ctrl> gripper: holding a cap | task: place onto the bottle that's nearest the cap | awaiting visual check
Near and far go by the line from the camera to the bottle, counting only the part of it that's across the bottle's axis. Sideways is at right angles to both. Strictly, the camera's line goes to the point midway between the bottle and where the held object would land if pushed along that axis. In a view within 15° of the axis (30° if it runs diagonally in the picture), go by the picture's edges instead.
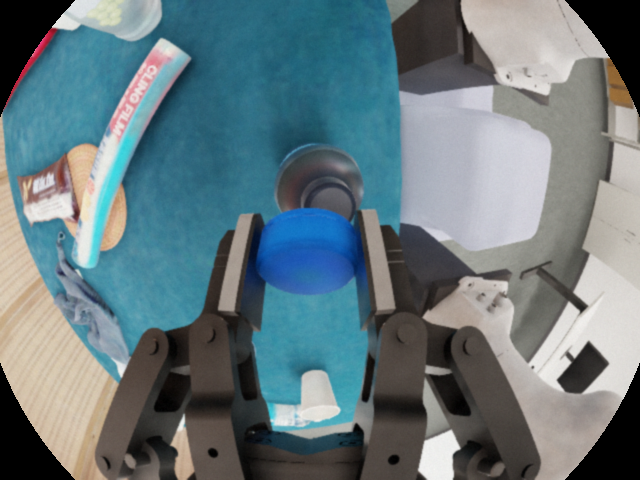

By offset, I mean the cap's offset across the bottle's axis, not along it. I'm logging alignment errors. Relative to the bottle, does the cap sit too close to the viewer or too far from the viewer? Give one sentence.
It sits too close to the viewer.
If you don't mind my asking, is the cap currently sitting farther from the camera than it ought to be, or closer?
closer
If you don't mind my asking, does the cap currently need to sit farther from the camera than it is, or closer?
farther
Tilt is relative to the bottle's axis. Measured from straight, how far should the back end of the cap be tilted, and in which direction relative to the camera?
22°, toward the camera
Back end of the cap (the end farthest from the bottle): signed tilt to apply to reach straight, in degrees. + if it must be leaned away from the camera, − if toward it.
-22°
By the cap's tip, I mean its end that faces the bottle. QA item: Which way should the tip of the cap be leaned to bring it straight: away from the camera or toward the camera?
The tip should be leaned 22° away from the camera.
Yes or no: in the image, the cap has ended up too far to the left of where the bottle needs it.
Yes
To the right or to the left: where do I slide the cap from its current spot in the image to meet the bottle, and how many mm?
To the right, 14 mm
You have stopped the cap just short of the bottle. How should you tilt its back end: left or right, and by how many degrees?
Right, 14°
